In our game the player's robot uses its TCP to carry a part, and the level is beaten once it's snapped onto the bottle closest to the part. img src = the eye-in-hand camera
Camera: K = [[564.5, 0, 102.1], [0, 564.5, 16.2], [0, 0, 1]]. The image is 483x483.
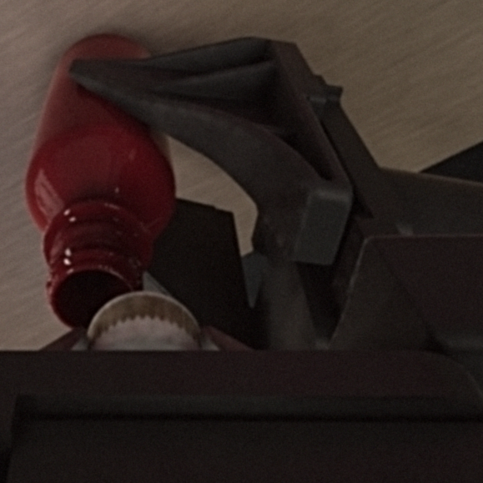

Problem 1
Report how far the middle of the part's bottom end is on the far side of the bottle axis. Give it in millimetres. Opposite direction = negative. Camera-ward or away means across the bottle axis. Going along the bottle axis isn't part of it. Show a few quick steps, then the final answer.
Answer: Leading end at (144, 344), bottle at (94, 301)
Gap along the axis ≈ 6.8 mm
Pushed straight on, it lands at (143, 322)
Its miss has a component of 20.5 px away from the camera
Scale that way ≈ 2.85 px/mm
Offset = 20.5 / 2.85 = 7.2 mm
So: 7.2
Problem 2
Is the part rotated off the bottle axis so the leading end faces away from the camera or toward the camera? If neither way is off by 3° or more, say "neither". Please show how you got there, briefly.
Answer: Leading end at (144, 344)
10 mm back along its center line: (145, 372)
If it were straight, that would be at (145, 380)
The difference has a component of 6.3 px toward the camera
At about 3.01 px/mm, that's 6.3 / 3.01 = 2.1 mm
Its rear end leans asin(2.1 / 10) = 12° that way, so its leading end points away from the camera
So: Away
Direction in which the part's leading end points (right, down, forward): [0.03, -0.12, 0.99]
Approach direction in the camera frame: [0.03, -0.32, 0.95]
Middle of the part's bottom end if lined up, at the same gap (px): (92, 322)
